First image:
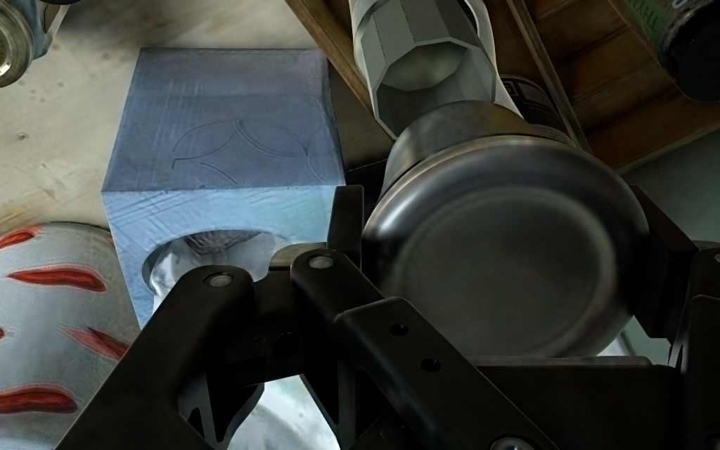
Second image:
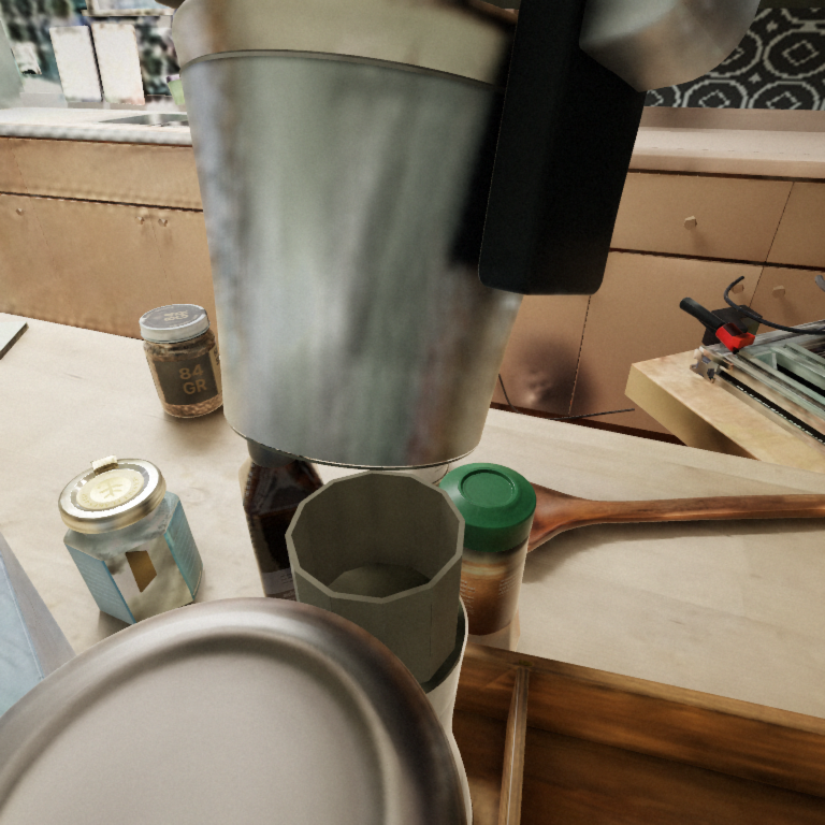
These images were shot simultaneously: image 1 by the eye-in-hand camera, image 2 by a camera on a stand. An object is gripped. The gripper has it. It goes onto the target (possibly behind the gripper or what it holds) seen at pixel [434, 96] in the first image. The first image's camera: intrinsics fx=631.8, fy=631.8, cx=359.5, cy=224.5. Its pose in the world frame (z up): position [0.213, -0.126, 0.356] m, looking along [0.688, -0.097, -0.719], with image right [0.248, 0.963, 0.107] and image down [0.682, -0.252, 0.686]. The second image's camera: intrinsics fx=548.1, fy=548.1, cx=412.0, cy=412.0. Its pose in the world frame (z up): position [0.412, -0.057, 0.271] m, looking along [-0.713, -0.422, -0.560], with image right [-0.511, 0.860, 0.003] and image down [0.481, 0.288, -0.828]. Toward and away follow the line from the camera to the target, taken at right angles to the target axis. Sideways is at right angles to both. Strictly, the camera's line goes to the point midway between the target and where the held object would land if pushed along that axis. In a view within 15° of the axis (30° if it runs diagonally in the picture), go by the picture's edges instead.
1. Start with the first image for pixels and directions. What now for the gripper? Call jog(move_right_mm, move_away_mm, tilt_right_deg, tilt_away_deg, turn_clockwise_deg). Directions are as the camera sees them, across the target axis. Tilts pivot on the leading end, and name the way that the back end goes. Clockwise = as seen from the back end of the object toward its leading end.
jog(-0.3, -6.7, 0, 18, 0)
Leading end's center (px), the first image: (464, 177)
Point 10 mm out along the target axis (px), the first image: (440, 112)
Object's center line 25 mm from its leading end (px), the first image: (477, 212)
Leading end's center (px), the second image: (355, 419)
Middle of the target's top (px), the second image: (376, 527)
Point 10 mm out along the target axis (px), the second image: (374, 496)
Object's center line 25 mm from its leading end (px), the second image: (369, 287)
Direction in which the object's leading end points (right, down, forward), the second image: [-0.13, 0.95, 0.29]
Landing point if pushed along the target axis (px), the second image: (364, 547)
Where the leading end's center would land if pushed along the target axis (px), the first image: (441, 111)
